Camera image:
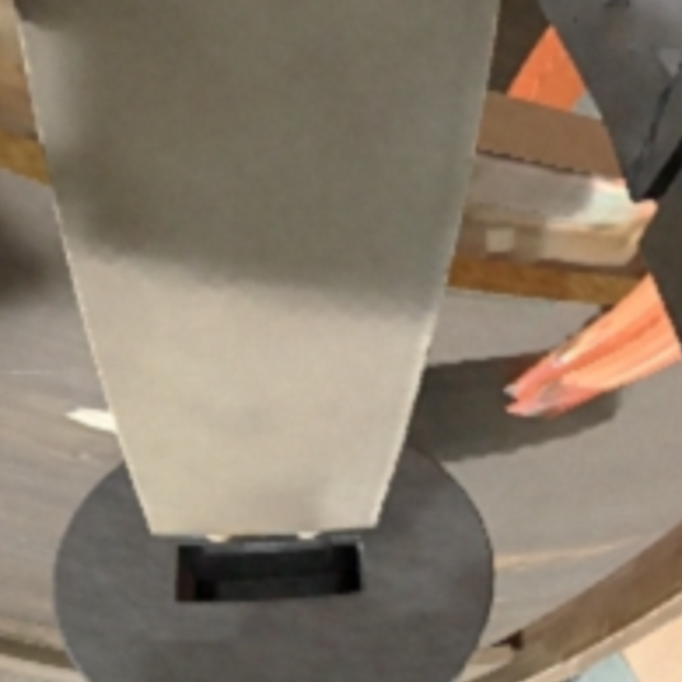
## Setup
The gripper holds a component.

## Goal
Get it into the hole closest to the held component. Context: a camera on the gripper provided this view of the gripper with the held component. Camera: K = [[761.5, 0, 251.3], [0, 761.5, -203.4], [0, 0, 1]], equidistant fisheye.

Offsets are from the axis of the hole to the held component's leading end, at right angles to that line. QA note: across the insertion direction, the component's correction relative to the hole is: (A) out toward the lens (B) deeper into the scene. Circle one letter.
B
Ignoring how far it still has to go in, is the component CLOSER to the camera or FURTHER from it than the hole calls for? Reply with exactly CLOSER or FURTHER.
CLOSER
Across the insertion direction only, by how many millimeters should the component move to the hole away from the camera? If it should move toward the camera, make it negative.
+5.4 mm
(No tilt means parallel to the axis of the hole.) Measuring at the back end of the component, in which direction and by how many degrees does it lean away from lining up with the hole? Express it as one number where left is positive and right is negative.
-4°
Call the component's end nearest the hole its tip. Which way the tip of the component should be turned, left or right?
It should be turned to the right.
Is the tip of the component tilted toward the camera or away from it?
away
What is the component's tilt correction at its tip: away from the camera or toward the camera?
The tip needs 5° toward the camera.
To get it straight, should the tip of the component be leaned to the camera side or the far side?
Lean it 5° to the camera side.
